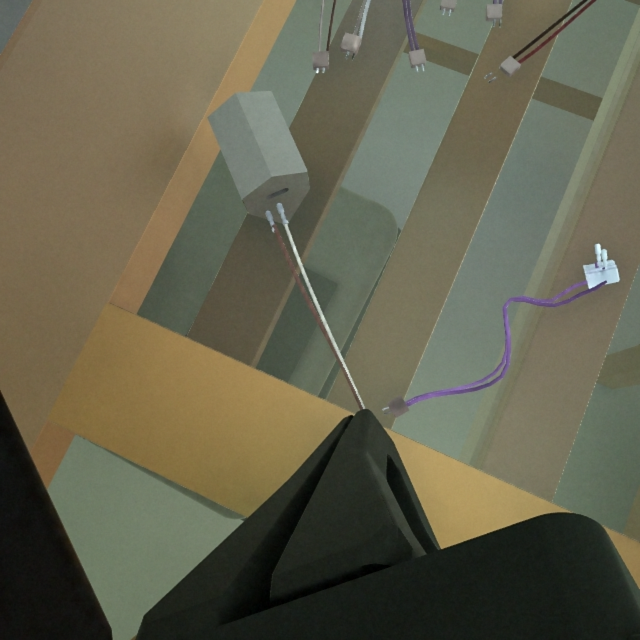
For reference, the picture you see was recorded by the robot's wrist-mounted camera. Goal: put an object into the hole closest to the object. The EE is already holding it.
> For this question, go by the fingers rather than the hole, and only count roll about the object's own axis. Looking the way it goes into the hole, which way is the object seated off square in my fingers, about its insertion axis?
Counterclockwise

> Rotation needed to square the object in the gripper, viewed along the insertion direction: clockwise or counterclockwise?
Clockwise

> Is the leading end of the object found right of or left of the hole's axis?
Left

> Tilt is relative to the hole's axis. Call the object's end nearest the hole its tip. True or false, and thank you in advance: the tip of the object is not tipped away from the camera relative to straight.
False

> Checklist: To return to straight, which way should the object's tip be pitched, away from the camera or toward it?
The tip should be pitched 6° toward the camera.

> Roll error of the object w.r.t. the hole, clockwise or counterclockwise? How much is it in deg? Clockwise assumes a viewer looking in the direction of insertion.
Counterclockwise, 31°

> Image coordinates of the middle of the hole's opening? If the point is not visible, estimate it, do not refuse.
[277, 193]

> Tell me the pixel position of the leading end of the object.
[272, 207]

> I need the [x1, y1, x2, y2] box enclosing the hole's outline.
[265, 187, 288, 199]

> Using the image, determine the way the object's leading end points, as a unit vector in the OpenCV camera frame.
[-0.37, -0.88, 0.29]

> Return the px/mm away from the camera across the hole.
1.4

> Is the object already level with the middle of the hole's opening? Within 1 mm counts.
No

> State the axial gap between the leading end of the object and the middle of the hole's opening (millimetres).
3.5 mm

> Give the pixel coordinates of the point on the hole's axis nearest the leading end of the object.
[281, 203]

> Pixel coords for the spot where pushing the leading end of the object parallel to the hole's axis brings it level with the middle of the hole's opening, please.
[268, 197]
